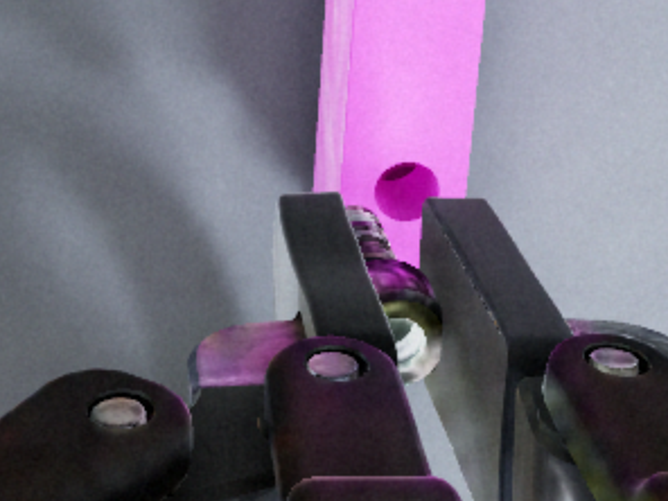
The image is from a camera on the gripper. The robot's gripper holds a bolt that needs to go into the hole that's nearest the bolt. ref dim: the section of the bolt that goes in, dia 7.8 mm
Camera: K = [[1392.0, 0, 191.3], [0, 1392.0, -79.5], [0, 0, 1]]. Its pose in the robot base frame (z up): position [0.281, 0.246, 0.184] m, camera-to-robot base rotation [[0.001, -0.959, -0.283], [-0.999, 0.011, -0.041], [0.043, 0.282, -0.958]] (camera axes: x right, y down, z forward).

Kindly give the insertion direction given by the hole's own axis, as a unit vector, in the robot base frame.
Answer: [0.00, 0.00, -1.00]

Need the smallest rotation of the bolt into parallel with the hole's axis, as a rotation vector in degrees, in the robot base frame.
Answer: [-3, 1, 0]

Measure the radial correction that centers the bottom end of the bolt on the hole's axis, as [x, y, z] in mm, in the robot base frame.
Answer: [2.9, -8.0, 0.0]

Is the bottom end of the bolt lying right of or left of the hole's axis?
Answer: Left

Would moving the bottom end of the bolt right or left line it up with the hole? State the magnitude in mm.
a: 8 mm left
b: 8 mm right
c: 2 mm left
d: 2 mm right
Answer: b
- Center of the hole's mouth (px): (406, 191)
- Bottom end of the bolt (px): (351, 232)
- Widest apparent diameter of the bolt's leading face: 62 px
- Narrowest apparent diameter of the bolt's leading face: 54 px
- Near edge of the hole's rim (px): (397, 163)
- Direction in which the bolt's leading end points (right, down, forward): [-0.09, -0.30, 0.95]
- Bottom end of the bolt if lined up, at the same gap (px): (414, 210)
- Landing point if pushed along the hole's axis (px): (345, 213)
